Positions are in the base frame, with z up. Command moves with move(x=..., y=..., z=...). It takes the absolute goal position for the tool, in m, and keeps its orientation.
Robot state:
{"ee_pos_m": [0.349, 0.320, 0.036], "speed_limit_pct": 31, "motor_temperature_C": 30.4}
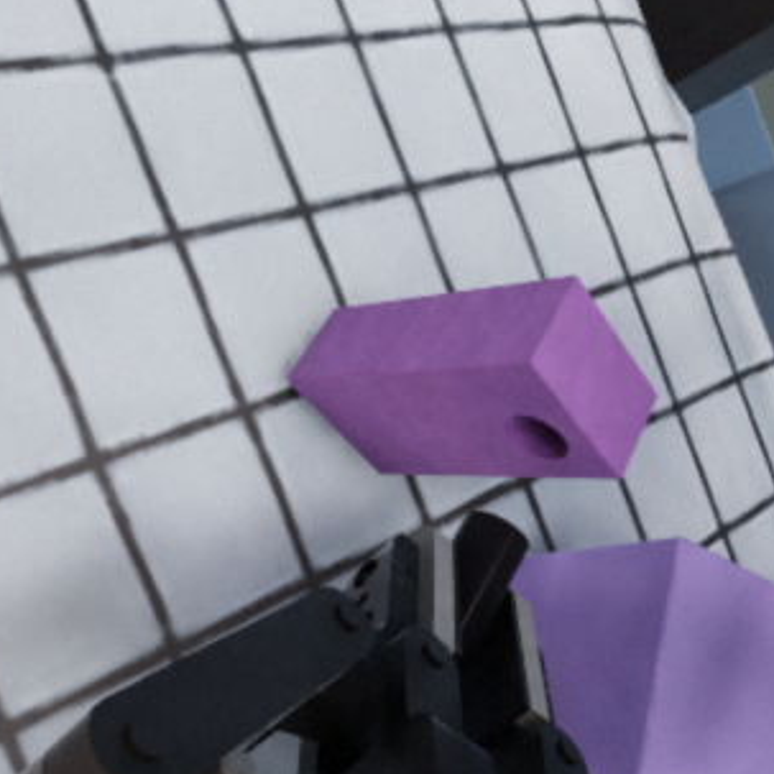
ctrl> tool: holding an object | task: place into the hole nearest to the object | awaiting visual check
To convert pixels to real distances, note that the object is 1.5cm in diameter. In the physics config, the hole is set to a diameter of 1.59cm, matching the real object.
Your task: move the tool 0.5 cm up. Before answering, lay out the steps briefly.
Now at [0.349, 0.320, 0.036]
Move by [0.000, 0.000, 0.005]
x: 0.349 + 0.000 = 0.349
y: 0.320 + 0.000 = 0.320
z: 0.036 + 0.005 = 0.041
Answer: move(x=0.349, y=0.320, z=0.041)
